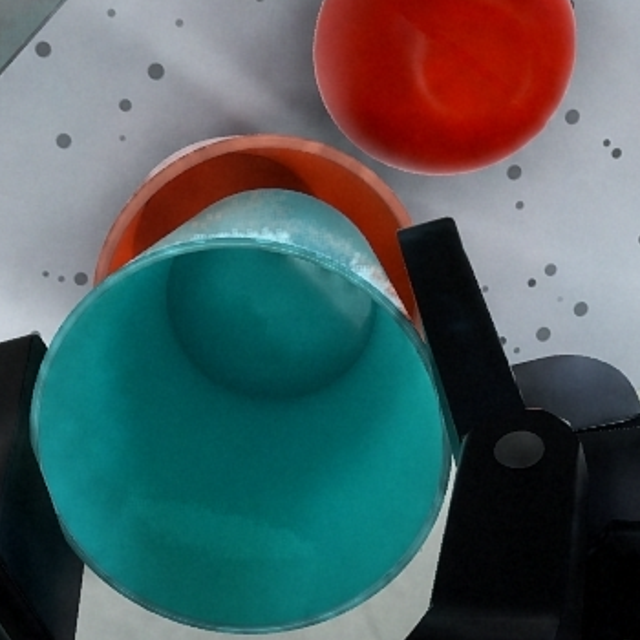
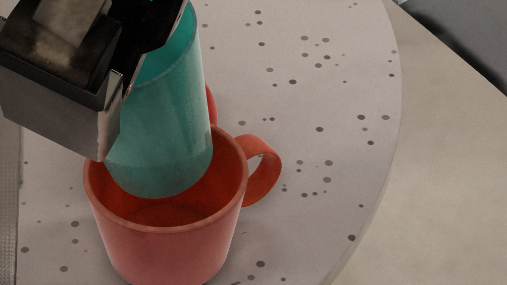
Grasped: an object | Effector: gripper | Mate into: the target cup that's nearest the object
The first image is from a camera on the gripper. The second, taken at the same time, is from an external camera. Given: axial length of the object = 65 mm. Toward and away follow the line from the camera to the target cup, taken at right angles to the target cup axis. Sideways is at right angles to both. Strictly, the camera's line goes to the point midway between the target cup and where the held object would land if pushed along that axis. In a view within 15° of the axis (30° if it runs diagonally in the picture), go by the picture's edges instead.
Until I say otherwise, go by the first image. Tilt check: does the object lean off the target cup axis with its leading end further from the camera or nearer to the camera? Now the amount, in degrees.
Further, 8 degrees

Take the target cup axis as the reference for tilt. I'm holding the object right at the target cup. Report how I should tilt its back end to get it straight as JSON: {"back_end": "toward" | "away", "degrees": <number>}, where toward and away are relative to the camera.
{"back_end": "away", "degrees": 8}

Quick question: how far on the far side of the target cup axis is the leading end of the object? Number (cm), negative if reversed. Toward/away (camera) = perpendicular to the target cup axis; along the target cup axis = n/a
-0.20

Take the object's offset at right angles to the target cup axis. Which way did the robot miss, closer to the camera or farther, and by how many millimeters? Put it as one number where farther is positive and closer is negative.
-2.0 mm

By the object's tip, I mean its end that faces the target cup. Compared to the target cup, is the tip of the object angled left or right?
Right.

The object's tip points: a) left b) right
b

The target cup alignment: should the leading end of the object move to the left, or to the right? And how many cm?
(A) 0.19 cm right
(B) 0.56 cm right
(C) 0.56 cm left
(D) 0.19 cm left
D

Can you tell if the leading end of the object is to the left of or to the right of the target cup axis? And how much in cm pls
Right, 0.19 cm
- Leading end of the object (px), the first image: [271, 296]
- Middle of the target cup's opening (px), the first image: [263, 305]
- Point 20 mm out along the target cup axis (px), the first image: [284, 342]
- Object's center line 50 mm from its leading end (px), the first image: [249, 398]
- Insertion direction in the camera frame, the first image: [-0.14, -0.28, 0.95]
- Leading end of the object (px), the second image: [161, 156]
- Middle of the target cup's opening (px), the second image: [165, 169]
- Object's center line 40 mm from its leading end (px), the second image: [136, 84]
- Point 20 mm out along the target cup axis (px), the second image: [164, 127]
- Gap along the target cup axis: 0.40 cm
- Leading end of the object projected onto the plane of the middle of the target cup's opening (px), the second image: [161, 164]
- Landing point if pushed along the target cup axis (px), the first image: [267, 290]

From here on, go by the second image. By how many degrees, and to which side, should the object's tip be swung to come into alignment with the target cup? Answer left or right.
10 degrees, left

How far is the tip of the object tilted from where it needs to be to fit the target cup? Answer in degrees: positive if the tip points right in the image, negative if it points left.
+10°
